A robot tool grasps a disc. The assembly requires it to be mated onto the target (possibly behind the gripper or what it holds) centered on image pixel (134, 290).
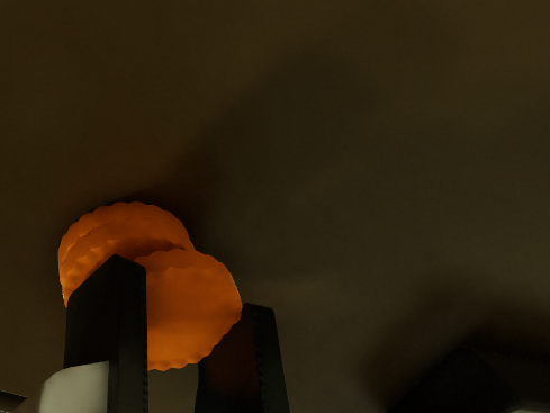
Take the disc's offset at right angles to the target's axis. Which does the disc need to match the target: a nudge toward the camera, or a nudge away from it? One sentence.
It needs a nudge toward the camera.
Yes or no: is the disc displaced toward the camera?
No
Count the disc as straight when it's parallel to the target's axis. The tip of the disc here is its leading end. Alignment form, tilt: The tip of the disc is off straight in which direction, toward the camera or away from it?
The tip is off straight by 2.0° away from the camera.
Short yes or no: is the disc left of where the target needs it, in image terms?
No
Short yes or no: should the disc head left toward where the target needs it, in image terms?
Yes
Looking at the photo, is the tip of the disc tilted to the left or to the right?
To the left.
